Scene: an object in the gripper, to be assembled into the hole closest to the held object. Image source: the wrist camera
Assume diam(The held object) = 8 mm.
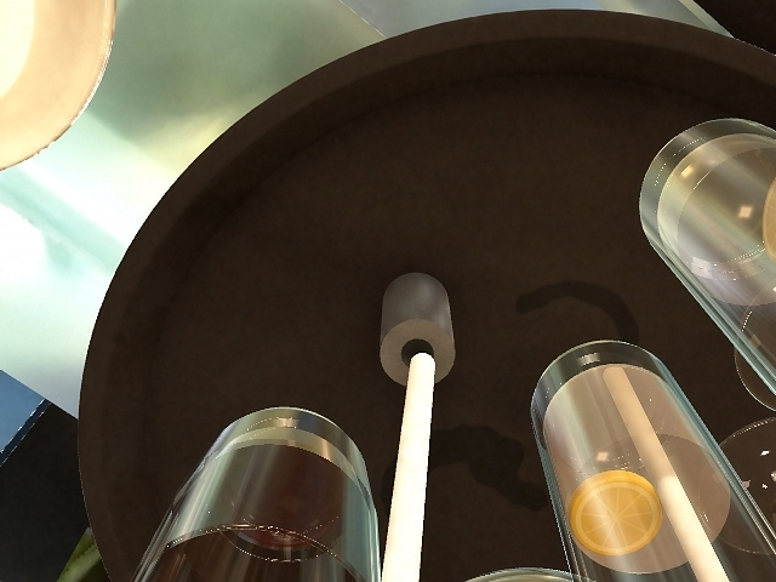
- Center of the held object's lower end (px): (422, 364)
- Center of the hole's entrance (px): (417, 354)
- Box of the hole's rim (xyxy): [400, 338, 434, 369]
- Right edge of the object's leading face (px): (434, 364)
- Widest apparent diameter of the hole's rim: 34 px
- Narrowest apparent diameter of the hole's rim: 30 px
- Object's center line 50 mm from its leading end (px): (414, 445)
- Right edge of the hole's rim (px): (434, 353)
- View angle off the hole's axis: 24 degrees
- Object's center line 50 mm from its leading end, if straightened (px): (426, 440)
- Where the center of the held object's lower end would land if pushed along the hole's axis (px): (422, 354)
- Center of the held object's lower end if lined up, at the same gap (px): (417, 364)
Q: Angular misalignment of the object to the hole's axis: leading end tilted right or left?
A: Right
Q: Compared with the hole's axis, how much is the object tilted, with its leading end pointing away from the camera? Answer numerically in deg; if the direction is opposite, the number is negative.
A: -2
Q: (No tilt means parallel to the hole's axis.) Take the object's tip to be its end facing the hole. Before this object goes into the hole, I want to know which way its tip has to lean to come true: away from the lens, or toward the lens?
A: Away from the lens
